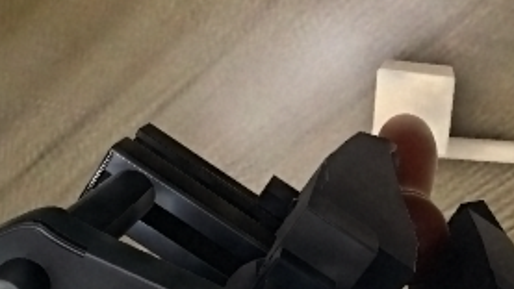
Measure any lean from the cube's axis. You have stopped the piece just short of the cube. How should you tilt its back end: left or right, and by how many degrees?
Left, 4°
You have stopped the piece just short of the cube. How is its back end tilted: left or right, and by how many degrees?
Right, 4°
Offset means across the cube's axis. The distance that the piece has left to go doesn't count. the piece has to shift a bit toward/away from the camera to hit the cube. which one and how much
toward, 3 mm
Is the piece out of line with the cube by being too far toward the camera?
No
